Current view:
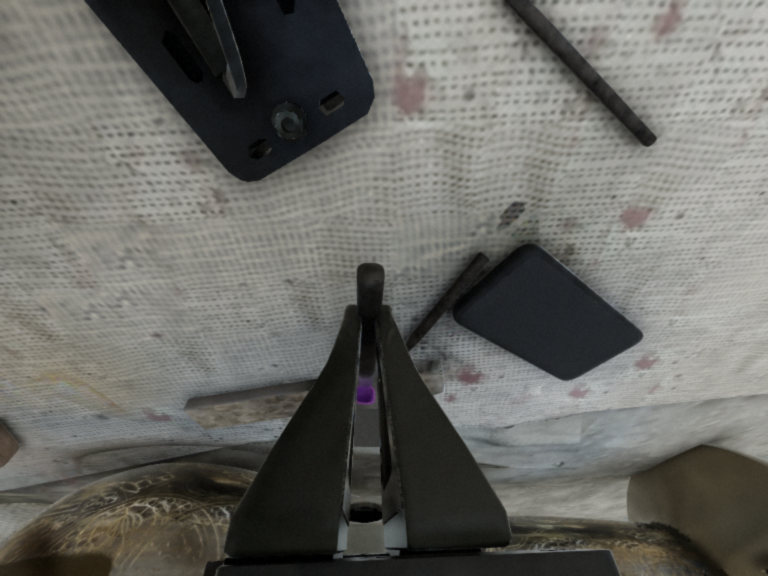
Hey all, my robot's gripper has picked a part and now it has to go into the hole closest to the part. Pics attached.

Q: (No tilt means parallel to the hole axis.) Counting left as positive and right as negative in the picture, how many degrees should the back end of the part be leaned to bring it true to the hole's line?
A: -4°
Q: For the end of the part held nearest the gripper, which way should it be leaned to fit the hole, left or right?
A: right
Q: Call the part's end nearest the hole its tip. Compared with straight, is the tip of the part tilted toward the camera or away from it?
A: The tip is tilted 13° away from the camera.
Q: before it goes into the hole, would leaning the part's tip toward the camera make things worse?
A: no
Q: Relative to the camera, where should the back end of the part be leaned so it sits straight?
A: Away from the camera
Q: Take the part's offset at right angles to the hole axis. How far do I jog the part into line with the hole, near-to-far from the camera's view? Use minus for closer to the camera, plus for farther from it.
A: -2.7 mm
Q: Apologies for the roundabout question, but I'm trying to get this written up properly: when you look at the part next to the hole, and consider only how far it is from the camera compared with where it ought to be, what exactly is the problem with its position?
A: It's too far from the camera
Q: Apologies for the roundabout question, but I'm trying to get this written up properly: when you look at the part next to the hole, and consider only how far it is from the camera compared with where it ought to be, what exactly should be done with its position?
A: Move it closer to the camera
